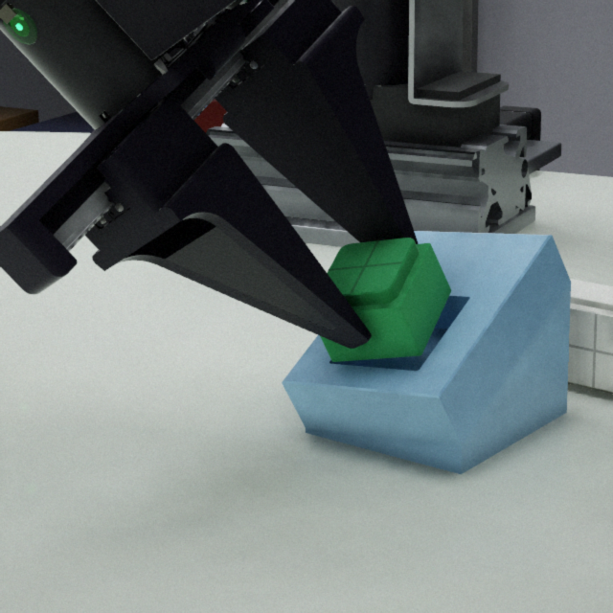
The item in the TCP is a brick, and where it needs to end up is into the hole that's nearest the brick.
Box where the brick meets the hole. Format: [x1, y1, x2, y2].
[210, 170, 520, 480]
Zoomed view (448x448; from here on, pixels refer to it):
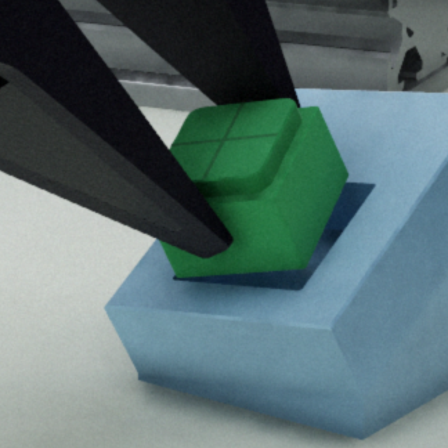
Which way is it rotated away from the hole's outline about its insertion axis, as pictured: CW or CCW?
CCW
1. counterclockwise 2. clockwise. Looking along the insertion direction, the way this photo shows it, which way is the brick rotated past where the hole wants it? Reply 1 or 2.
1
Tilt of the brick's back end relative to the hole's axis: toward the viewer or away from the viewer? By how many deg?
0°
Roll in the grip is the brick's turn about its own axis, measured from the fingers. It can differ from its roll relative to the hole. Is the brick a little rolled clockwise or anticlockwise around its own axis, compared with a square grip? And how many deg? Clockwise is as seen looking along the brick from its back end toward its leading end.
Anticlockwise, 13°
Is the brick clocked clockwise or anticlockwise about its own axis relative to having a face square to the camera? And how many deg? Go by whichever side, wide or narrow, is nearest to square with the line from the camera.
Clockwise, 34°
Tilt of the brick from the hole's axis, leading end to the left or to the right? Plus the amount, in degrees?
0°
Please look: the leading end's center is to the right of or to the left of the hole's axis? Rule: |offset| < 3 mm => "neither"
neither
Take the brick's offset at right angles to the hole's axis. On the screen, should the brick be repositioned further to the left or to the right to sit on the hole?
It should be repositioned further to the right.
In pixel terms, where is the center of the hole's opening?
[274, 231]
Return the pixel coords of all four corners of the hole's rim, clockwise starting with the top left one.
[248, 176], [377, 183], [300, 291], [171, 279]
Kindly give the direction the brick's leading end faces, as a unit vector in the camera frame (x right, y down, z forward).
[0.38, 0.76, 0.52]
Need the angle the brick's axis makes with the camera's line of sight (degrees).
57°
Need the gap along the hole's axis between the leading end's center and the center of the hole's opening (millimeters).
2.0 mm
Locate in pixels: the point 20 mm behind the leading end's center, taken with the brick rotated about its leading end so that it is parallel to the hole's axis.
[229, 154]
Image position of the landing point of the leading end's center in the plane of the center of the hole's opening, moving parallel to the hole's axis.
[266, 232]
